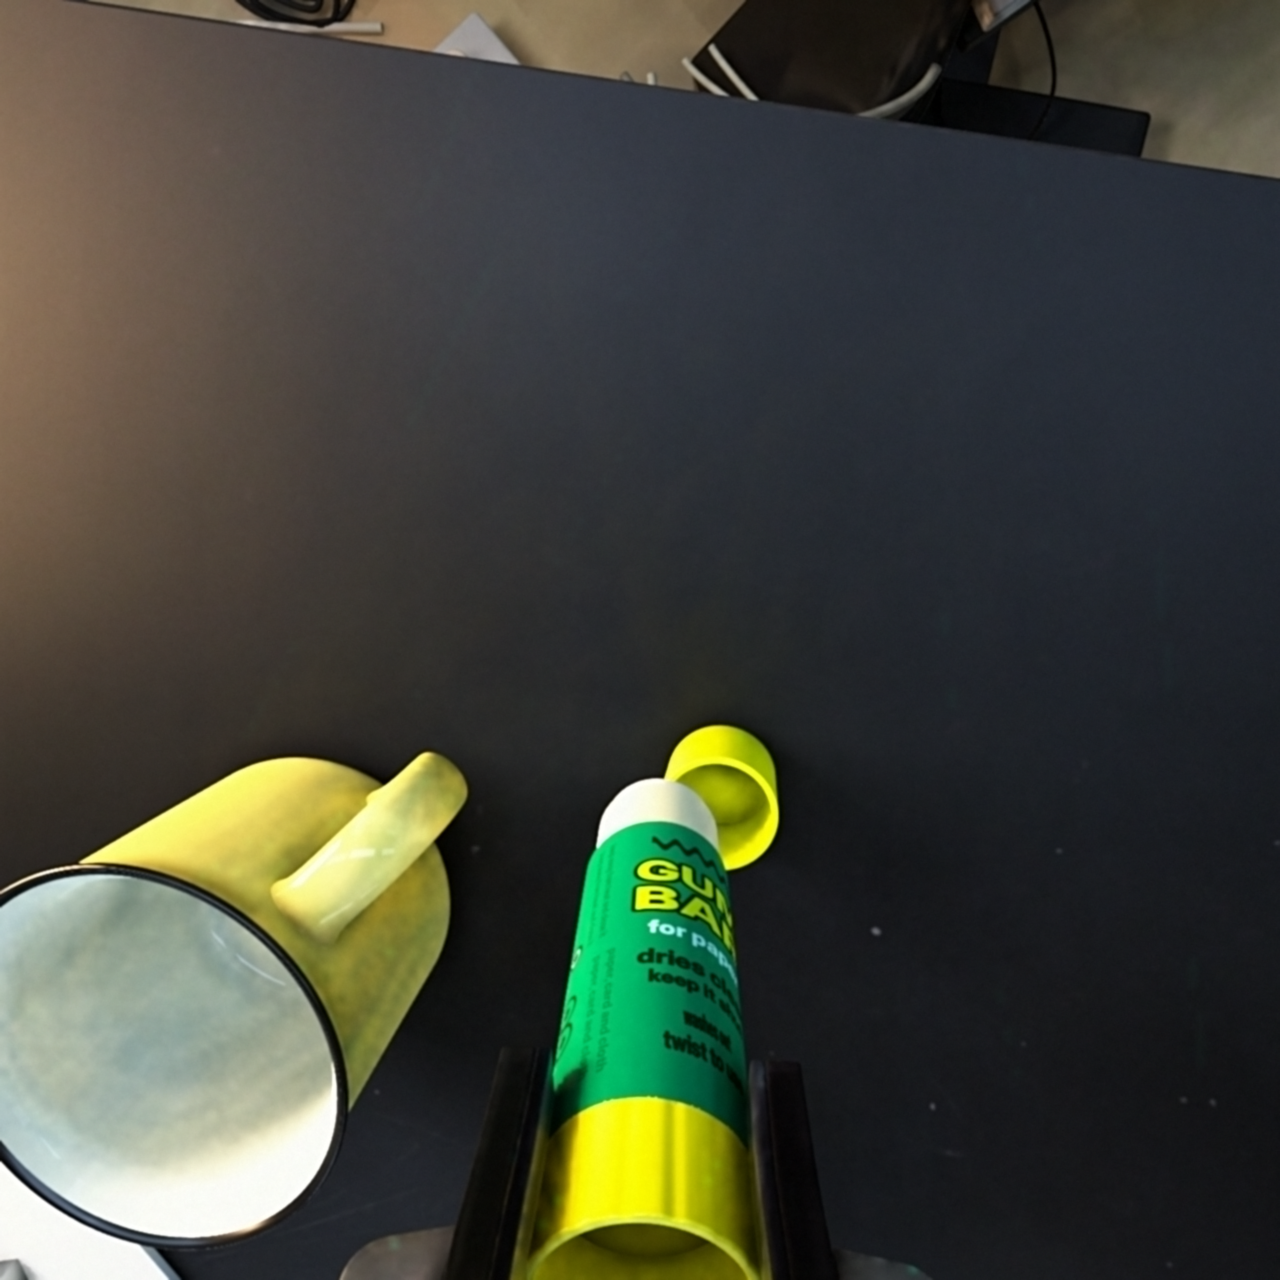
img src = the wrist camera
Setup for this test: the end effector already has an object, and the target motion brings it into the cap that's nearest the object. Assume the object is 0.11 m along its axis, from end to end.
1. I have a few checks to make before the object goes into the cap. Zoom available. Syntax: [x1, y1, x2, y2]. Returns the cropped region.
[250, 590, 860, 1200]
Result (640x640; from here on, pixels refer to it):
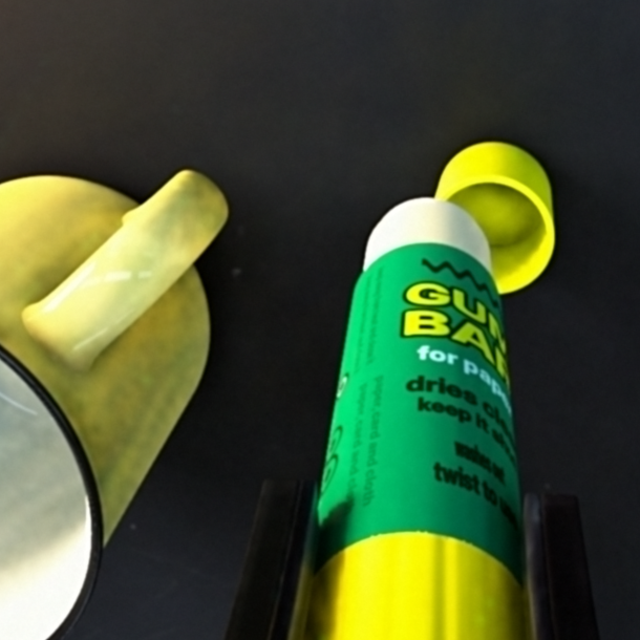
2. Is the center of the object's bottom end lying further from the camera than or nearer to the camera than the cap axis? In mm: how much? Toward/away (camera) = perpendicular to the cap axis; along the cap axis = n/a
2.4 mm nearer
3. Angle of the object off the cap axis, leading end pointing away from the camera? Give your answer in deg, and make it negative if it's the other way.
-6
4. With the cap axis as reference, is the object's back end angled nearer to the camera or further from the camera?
further
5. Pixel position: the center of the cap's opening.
[490, 235]
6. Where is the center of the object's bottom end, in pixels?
[428, 246]
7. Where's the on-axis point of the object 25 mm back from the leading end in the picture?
[426, 311]
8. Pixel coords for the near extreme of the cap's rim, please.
[500, 182]
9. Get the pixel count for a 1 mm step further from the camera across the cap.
3.8
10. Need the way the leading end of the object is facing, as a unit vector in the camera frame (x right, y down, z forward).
[0.04, -0.32, 0.95]
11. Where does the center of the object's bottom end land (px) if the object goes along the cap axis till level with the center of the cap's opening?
[437, 215]
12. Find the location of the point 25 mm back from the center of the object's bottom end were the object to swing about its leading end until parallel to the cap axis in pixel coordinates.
[414, 298]
